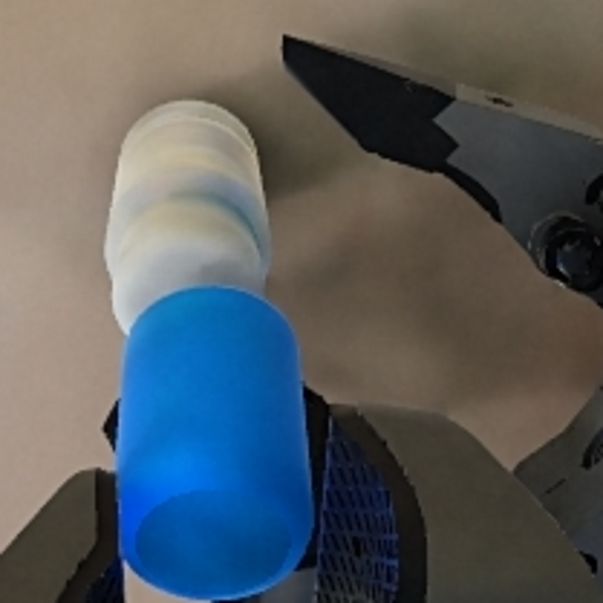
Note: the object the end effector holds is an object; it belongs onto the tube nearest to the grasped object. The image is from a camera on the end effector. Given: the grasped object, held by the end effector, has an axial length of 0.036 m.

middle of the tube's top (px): (188, 300)
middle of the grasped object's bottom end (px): (211, 357)
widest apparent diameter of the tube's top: 154 px
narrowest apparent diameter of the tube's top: 137 px
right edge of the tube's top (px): (266, 299)
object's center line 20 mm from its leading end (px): (212, 452)
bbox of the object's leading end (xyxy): [123, 284, 298, 423]
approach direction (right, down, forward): [0.00, -0.58, 0.82]
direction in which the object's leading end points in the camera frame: [0.01, -0.69, 0.72]

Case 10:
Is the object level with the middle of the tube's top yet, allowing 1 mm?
no
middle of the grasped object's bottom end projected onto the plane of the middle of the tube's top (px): (210, 340)
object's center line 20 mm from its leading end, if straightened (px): (213, 434)

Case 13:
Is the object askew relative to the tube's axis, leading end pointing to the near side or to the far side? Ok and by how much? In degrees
8° to the near side

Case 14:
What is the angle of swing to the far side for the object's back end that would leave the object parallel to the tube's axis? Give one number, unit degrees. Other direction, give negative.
-8

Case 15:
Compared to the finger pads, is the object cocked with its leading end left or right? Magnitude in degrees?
1° left

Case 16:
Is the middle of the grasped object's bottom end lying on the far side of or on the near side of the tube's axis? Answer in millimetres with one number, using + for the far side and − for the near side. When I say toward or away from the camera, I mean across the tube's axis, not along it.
6.5

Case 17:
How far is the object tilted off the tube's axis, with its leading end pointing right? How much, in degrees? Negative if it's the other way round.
1
